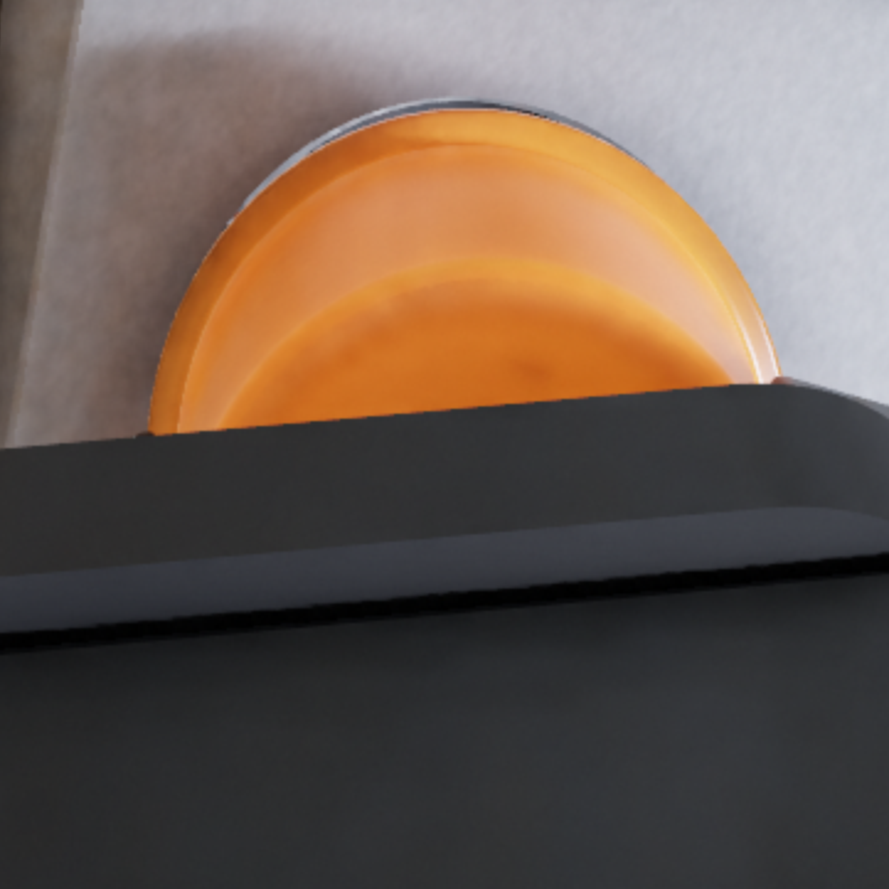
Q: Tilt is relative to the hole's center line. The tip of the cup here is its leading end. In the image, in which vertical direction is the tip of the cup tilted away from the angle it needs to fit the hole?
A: Up
